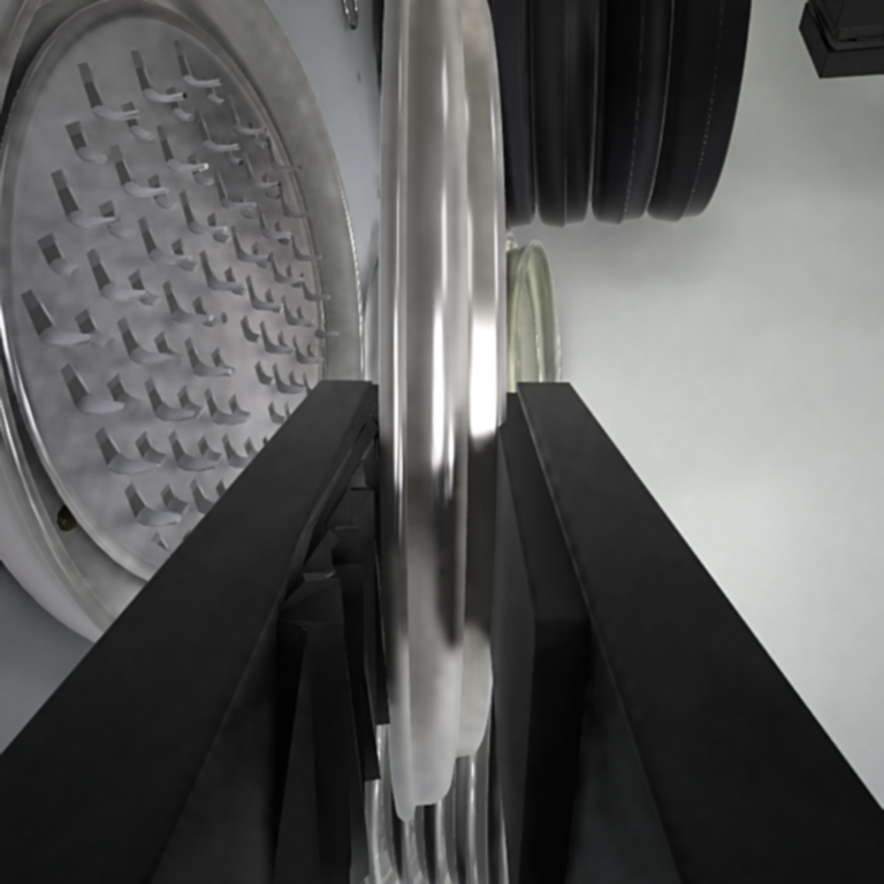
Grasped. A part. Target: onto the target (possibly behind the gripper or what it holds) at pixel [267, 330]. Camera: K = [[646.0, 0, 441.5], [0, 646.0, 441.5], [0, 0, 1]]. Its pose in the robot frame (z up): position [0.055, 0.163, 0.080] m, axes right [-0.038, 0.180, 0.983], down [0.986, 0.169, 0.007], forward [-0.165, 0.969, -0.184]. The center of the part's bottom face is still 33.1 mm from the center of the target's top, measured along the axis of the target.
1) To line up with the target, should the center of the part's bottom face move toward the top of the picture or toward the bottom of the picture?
Up
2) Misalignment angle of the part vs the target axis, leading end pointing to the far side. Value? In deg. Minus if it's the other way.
-12
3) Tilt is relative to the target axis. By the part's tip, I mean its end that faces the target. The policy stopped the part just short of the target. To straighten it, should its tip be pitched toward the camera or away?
Its tip should be pitched away from the camera.
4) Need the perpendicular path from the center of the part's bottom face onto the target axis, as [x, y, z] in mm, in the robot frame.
[-14.4, 3.6, 0.0]
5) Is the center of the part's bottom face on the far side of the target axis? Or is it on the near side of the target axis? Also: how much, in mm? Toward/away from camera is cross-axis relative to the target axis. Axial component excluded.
7.7 mm to the near side
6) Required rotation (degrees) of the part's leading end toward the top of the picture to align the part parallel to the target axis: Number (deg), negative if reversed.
-1
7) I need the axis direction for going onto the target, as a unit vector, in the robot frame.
[0.00, 0.00, -1.00]
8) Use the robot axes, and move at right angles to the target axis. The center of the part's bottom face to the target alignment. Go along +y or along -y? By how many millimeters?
3.6 mm +y
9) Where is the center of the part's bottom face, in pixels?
(405, 388)
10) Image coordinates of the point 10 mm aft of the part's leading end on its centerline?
(454, 388)
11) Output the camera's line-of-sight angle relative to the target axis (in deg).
65
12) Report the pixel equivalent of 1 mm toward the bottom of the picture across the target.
4.6
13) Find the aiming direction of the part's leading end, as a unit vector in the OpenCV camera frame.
[-1.00, 0.00, -0.02]
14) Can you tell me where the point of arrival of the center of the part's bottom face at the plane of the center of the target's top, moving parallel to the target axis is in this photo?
(254, 389)
